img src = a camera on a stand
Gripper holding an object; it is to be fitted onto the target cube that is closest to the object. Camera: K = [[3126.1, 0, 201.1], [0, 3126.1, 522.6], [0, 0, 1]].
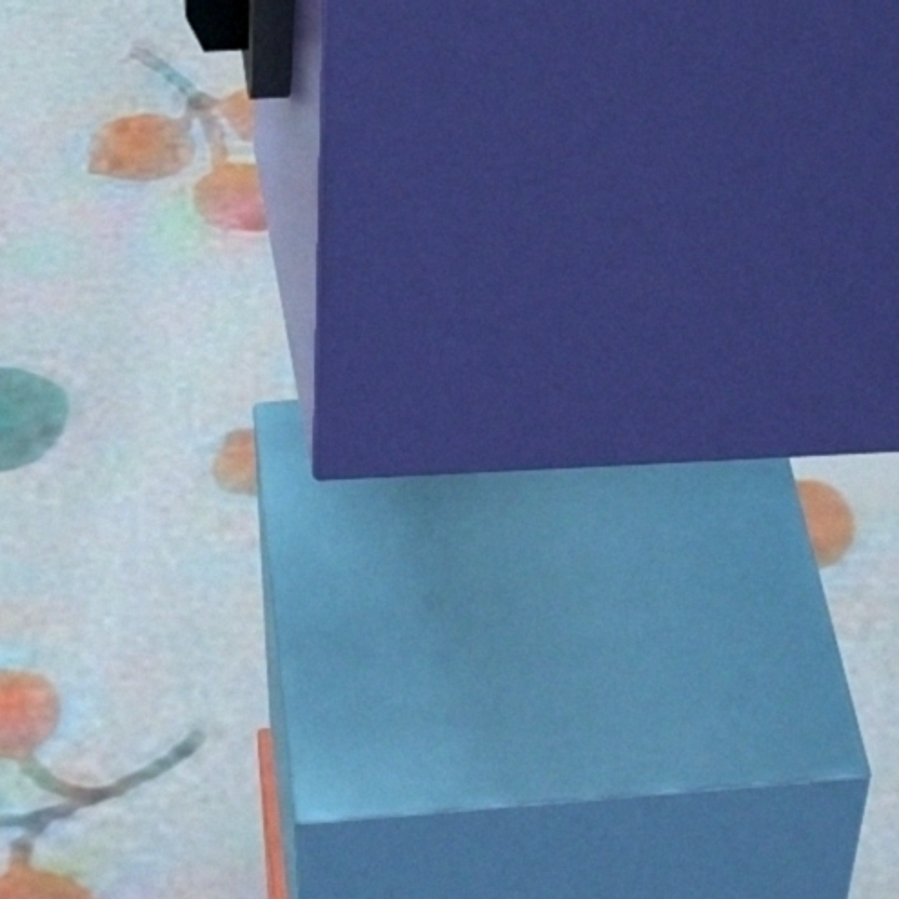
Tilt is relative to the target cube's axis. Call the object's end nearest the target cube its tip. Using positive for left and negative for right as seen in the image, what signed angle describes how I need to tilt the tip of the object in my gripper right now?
-1.6°

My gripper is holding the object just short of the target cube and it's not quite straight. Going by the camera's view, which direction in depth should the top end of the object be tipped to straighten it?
Toward the camera

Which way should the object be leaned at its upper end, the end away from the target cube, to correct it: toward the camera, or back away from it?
Toward the camera

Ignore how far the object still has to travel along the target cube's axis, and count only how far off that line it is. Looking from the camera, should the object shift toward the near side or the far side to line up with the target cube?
Near side

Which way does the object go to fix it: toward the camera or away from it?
Toward the camera, 10.5 mm.

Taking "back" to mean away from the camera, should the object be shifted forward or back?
forward

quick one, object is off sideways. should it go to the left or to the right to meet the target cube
to the left

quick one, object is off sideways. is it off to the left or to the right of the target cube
to the right
